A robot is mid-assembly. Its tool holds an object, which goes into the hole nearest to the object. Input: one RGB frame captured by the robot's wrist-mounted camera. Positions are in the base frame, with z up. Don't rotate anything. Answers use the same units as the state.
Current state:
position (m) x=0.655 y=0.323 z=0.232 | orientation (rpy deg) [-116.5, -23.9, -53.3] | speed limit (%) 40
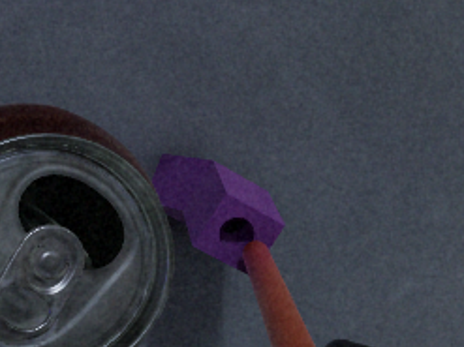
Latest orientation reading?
[-116.5, -23.9, -53.3]
